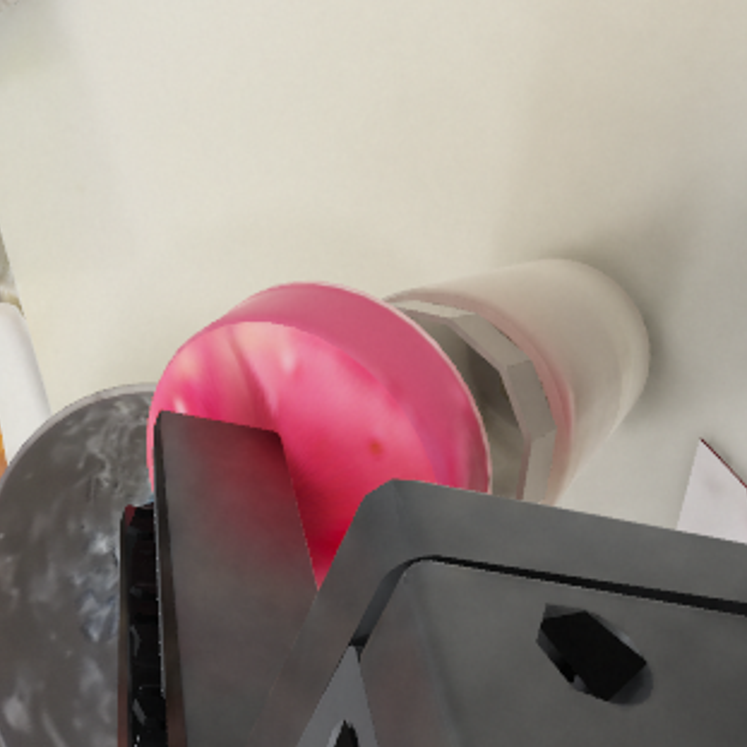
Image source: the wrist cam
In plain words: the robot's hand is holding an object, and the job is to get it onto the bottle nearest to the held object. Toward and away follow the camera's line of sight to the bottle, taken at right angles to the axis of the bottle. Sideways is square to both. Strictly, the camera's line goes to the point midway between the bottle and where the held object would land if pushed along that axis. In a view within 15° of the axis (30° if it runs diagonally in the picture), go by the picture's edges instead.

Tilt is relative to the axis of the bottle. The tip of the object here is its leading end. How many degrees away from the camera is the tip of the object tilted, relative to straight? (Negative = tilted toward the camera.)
-9°
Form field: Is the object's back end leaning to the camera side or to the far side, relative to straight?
The back end leans 9° to the far side.
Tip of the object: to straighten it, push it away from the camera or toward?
Away
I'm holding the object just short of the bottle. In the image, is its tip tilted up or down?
Up
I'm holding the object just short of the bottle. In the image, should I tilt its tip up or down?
Down
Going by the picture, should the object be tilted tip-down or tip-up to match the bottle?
tip-down
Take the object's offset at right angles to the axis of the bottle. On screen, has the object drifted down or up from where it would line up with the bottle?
Up
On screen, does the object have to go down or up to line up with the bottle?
Down
